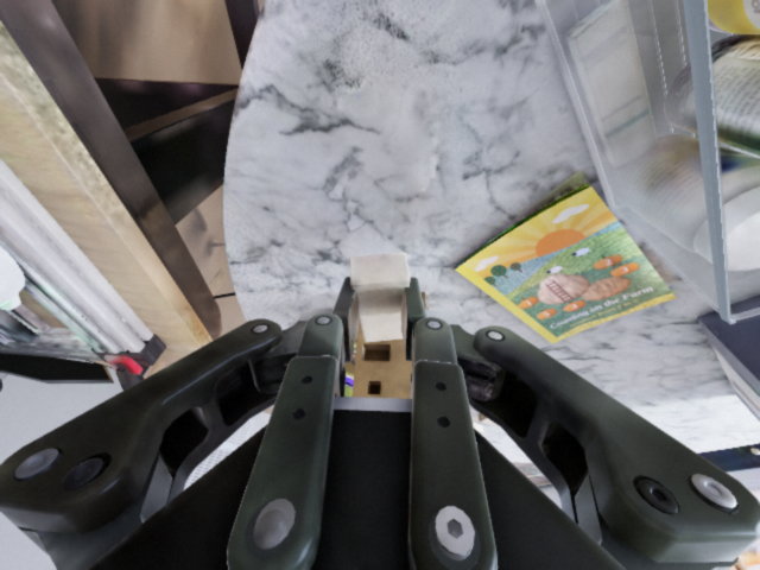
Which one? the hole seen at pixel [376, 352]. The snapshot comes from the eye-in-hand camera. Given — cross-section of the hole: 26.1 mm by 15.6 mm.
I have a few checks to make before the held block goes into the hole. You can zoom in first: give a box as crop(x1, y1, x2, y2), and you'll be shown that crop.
crop(340, 240, 510, 410)
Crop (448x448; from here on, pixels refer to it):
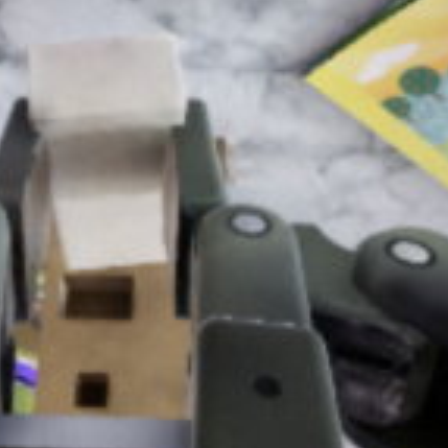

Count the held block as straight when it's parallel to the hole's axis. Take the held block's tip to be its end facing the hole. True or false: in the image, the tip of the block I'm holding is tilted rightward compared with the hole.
False

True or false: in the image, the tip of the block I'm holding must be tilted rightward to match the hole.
True

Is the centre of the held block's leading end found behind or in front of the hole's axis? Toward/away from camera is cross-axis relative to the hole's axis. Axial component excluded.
in front

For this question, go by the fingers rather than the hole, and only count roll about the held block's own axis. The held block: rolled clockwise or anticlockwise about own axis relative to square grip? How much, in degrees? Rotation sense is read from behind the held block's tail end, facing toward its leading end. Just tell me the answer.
7 degrees anticlockwise

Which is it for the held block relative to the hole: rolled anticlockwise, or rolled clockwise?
anticlockwise

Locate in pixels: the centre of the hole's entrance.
[96, 296]

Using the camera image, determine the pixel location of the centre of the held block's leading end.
[115, 238]

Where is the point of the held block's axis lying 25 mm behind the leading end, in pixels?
[112, 198]

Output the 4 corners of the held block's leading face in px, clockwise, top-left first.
[63, 216], [161, 207], [168, 261], [67, 271]

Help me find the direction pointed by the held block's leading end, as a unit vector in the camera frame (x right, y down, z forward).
[0.03, 0.49, 0.87]

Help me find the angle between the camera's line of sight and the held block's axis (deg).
20

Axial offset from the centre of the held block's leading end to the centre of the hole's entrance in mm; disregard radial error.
Unclear at this size: probably 64 to 92 mm. A closer look would help.

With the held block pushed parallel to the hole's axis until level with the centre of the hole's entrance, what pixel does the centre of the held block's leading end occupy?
[127, 318]
